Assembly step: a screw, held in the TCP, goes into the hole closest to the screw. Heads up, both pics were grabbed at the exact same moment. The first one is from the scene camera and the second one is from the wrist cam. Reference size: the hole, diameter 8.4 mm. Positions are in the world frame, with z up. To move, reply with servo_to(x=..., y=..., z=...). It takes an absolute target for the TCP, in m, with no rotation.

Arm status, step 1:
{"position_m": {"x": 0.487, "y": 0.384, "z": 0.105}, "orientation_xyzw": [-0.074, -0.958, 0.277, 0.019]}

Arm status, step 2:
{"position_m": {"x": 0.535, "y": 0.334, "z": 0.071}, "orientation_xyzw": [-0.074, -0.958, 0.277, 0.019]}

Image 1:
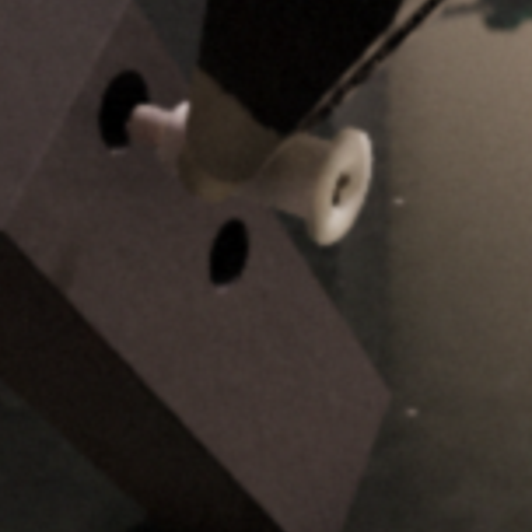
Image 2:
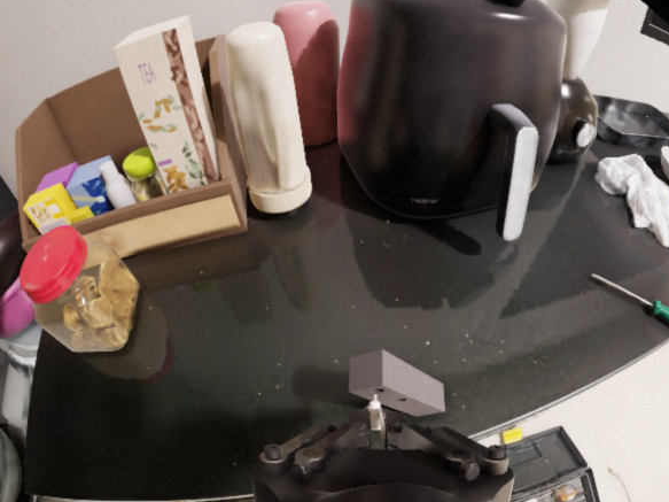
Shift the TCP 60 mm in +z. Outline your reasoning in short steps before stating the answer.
Now at {"x": 0.535, "y": 0.334, "z": 0.071}
Move by {"x": 0.000, "y": 0.000, "z": 0.060}
x: 0.535 + 0.000 = 0.535
y: 0.334 + 0.000 = 0.334
z: 0.071 + 0.060 = 0.131
Answer: servo_to(x=0.535, y=0.334, z=0.131)
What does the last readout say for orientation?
[-0.074, -0.958, 0.277, 0.019]
